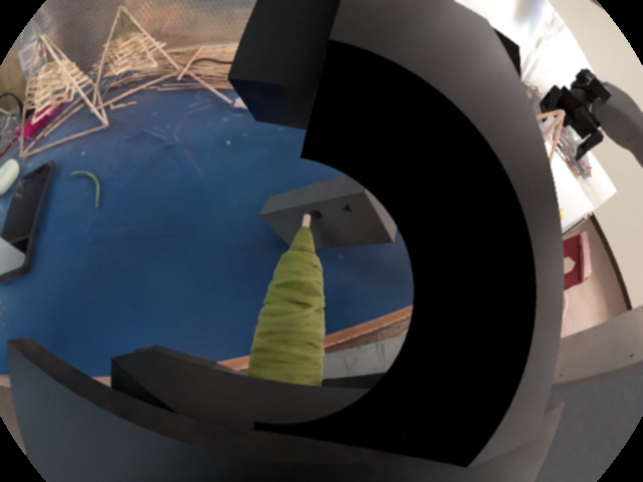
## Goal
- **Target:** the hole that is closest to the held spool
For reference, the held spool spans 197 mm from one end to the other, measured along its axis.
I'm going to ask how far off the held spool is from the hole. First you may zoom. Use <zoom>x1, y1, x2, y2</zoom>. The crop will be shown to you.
<zoom>250, 160, 360, 270</zoom>
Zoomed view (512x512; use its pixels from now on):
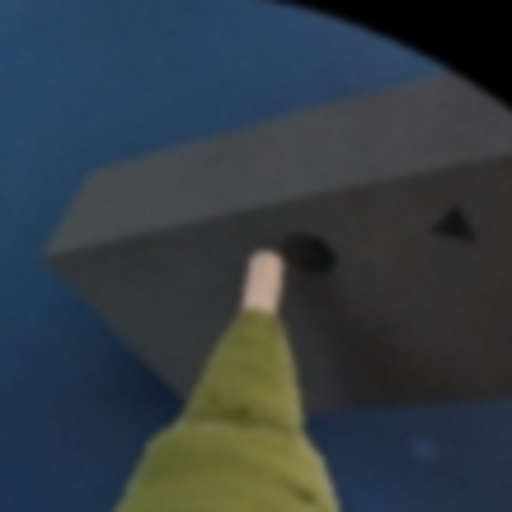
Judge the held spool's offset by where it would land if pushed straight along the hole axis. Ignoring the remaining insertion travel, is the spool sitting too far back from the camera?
No.
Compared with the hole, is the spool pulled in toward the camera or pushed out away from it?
Pulled in
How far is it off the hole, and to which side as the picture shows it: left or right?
4.7 mm to the left
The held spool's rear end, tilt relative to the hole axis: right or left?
Right
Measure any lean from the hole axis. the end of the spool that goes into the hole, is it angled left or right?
left
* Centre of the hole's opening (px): (308, 253)
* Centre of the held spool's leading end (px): (267, 259)
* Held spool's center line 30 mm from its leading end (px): (237, 456)
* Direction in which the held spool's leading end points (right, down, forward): [0.09, -0.85, 0.51]
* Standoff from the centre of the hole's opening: 5.3 mm
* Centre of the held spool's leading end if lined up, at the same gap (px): (296, 281)
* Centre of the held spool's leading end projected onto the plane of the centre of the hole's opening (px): (280, 231)
